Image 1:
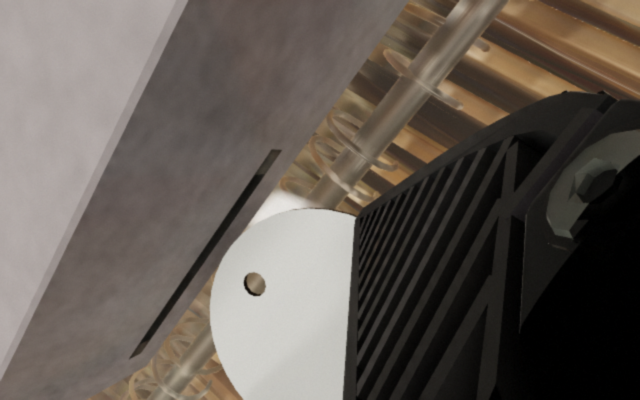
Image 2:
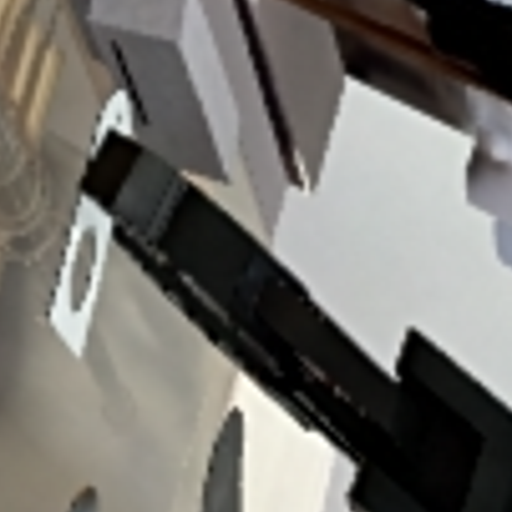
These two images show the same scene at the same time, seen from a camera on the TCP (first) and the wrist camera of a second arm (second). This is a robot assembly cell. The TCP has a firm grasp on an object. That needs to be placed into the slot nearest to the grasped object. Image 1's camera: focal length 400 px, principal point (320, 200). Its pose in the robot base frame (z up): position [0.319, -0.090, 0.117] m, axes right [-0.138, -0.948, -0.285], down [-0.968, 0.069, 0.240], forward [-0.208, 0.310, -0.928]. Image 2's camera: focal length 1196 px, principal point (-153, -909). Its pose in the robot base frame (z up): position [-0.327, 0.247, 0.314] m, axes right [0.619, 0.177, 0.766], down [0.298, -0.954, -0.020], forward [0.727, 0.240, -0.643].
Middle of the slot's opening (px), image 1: (195, 267)
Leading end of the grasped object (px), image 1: (223, 258)
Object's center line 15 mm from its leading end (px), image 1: (279, 302)
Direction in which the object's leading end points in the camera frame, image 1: [-0.80, -0.56, 0.20]
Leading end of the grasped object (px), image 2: (124, 93)
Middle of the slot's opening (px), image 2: (130, 84)
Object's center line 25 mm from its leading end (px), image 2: (108, 157)
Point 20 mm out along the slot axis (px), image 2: (121, 134)
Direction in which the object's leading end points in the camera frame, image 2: [0.44, -0.56, 0.70]
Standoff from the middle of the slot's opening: 2.4 mm
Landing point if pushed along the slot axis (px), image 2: (125, 88)
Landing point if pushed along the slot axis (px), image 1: (216, 249)

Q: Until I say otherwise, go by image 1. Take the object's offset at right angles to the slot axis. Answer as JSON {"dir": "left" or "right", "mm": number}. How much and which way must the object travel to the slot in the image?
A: {"dir": "left", "mm": 5.5}

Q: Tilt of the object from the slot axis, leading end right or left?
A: Left

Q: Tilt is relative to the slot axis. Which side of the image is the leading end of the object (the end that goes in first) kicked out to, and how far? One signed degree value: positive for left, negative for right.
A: 10°

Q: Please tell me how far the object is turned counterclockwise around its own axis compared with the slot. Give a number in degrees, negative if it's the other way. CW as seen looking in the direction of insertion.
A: -2

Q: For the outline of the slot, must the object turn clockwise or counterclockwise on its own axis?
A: Counterclockwise

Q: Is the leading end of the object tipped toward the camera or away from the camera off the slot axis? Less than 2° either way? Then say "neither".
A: neither

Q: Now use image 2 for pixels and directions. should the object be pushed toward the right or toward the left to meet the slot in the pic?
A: toward the right

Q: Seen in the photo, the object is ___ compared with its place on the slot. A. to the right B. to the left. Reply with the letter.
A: B

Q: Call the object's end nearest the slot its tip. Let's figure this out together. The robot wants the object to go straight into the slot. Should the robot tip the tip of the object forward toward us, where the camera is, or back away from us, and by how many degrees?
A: Back away from us, 9 degrees.

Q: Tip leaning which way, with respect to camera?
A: Toward the camera.
